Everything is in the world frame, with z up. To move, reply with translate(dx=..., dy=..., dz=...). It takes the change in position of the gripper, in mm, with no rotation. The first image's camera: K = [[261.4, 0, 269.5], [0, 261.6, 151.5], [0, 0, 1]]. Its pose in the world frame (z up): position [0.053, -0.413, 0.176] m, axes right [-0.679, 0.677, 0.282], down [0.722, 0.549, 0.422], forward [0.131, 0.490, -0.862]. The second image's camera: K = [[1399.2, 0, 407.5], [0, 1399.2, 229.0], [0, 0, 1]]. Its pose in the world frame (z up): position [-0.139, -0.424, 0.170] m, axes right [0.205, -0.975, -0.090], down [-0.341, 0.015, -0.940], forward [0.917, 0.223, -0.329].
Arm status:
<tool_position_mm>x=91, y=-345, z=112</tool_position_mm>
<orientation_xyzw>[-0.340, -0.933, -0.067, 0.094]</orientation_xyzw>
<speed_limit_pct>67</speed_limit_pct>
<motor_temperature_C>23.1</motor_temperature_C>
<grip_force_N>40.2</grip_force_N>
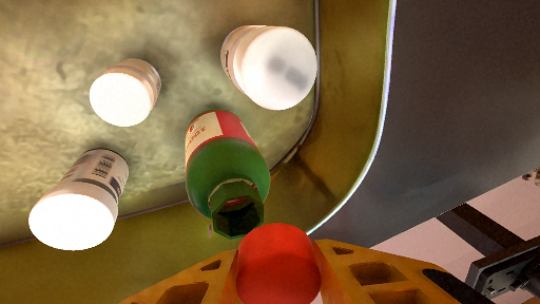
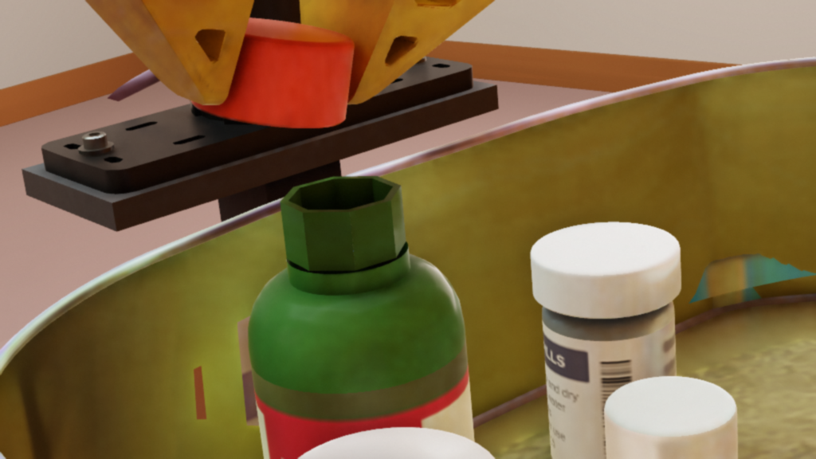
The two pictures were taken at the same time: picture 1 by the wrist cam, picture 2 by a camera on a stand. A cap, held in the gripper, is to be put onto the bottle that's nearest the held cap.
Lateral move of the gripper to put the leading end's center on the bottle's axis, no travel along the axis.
translate(dx=4, dy=-11, dz=0)
